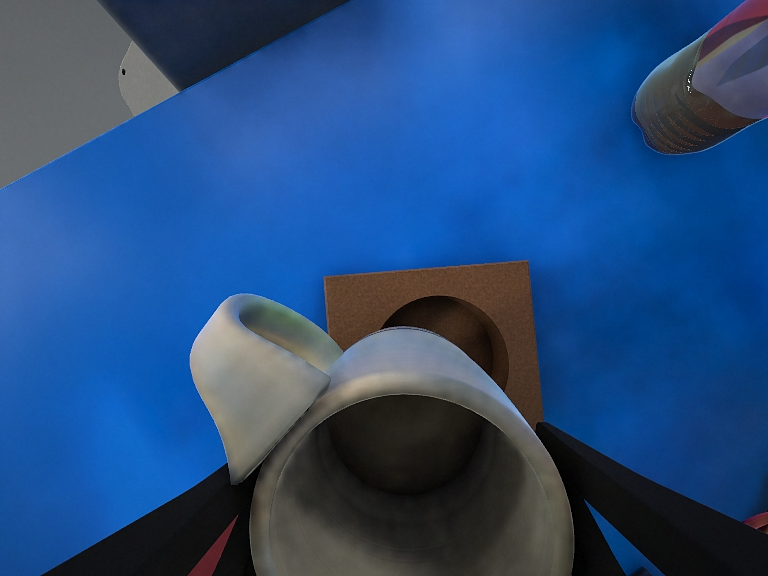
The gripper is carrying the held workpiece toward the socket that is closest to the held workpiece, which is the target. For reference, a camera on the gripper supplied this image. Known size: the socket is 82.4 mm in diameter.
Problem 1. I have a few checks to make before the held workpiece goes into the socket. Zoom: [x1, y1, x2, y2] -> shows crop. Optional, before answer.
[190, 136, 630, 576]
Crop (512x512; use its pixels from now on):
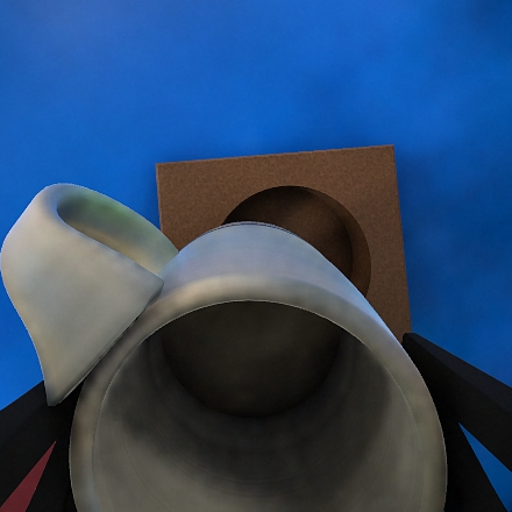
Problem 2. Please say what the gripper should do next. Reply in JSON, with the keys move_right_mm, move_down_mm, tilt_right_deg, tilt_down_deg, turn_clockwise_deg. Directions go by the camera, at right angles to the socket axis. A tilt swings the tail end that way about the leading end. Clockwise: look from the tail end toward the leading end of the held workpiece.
{"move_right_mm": 23.9, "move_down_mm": -15.3, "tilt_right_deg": 5, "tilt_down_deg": 0, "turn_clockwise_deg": 0}
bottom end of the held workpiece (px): (248, 311)
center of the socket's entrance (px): (291, 267)
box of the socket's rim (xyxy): [210, 186, 370, 349]
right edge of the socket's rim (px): (371, 266)
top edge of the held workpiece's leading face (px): (248, 221)
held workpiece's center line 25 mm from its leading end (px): (250, 331)
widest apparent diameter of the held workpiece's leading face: 184 px
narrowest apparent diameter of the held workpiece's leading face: 179 px
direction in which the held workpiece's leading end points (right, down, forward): [0.03, 0.04, 1.00]
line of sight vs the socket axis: 15.9°
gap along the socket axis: 22.6 mm
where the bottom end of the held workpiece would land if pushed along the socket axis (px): (244, 298)
